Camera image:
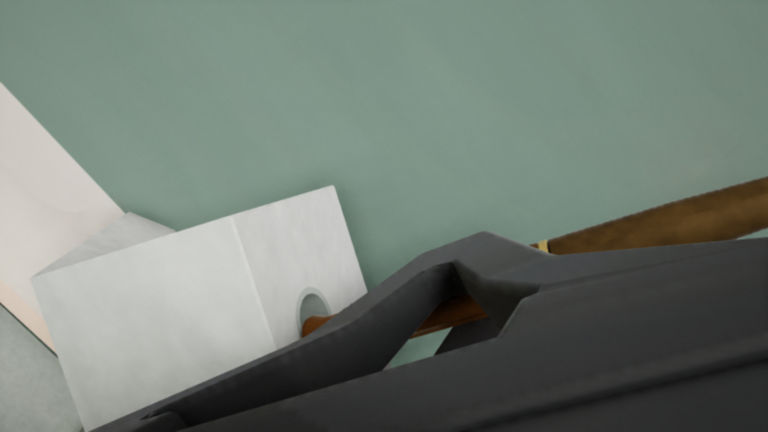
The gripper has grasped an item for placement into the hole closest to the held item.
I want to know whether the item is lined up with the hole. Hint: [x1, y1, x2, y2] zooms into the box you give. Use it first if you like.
[250, 132, 550, 432]
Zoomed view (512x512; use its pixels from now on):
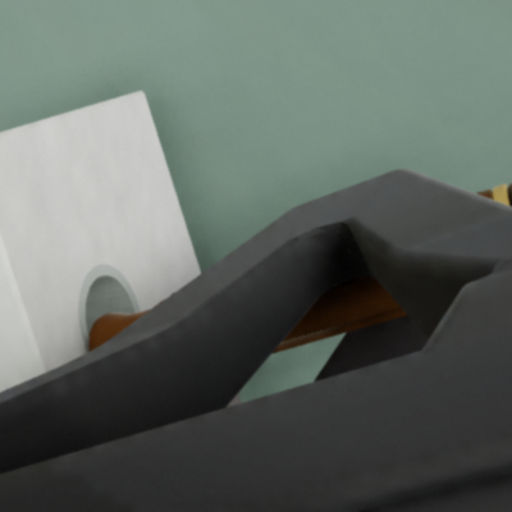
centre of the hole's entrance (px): (112, 321)
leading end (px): (110, 356)
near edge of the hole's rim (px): (86, 326)
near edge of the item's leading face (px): (87, 361)
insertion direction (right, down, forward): [-0.89, 0.24, 0.39]
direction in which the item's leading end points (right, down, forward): [-0.87, 0.33, 0.37]
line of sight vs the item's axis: 58°
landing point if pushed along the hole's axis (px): (100, 358)
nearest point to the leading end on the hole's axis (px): (122, 319)

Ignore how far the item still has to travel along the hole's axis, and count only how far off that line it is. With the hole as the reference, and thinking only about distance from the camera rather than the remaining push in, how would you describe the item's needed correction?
Further from the camera

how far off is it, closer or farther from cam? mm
closer, 4 mm

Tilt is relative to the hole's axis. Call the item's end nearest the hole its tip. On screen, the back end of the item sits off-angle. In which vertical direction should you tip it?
Down

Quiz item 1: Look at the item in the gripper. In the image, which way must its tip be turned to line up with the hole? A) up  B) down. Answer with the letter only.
A
